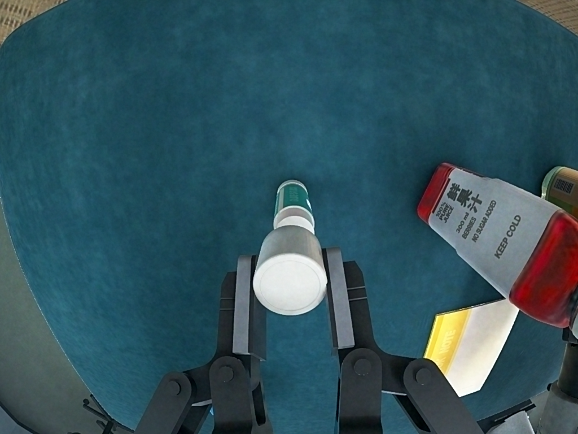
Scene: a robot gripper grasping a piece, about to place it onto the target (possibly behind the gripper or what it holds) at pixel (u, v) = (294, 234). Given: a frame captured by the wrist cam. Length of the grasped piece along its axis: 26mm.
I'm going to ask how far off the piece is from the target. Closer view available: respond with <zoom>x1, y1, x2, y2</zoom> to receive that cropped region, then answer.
<zoom>220, 180, 370, 330</zoom>
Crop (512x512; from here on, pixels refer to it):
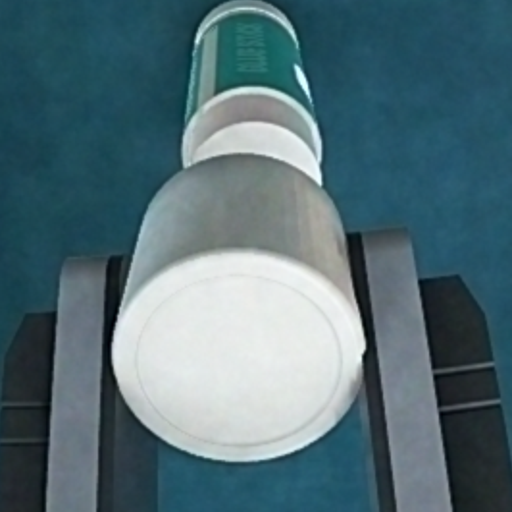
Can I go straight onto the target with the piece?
Not yet. Move the piece 2 mm right and 8 mm away from the camera. Then push it straight on.
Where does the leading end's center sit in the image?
[242, 248]
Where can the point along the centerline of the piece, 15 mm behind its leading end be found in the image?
[240, 310]
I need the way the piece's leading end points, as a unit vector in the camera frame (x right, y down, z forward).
[0.02, -0.32, 0.95]
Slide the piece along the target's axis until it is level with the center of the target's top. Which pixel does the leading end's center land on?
[240, 141]
